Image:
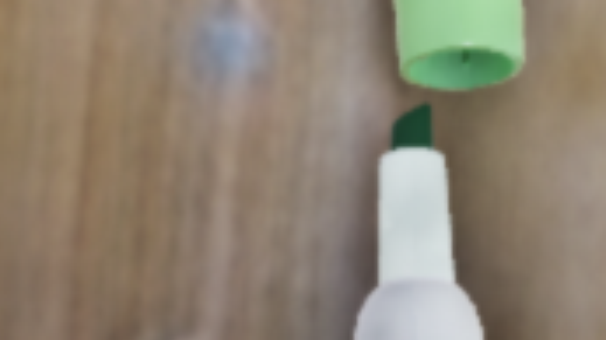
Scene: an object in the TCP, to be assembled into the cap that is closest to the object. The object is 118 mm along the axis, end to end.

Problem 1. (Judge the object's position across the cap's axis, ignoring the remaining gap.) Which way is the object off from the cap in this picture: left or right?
left
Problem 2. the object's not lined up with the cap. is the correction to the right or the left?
to the right
